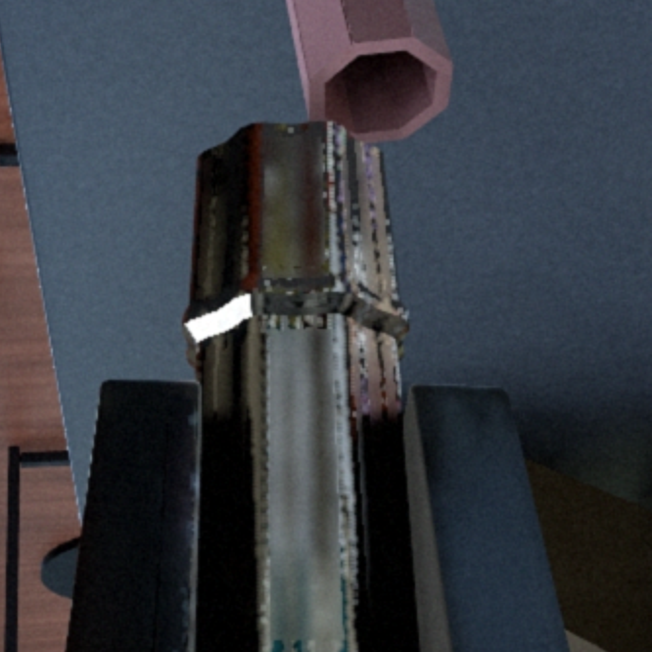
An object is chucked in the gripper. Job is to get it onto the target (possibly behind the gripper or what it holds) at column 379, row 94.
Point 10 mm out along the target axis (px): (401, 180)

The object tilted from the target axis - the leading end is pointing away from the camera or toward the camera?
Toward

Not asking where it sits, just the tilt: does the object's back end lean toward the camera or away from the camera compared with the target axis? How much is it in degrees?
Away, 6°
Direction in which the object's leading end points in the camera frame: [-0.01, -0.86, 0.51]

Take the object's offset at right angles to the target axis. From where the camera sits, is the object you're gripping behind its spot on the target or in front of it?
Behind
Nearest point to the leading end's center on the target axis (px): (391, 139)
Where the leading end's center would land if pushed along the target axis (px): (282, 130)
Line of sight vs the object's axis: 56°
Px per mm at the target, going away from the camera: 7.9

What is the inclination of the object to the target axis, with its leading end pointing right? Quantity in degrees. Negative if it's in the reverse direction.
7
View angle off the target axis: 47°

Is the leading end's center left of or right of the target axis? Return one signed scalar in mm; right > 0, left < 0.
-9.1

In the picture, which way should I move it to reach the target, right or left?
right
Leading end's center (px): (289, 176)
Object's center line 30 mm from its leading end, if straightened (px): (343, 497)
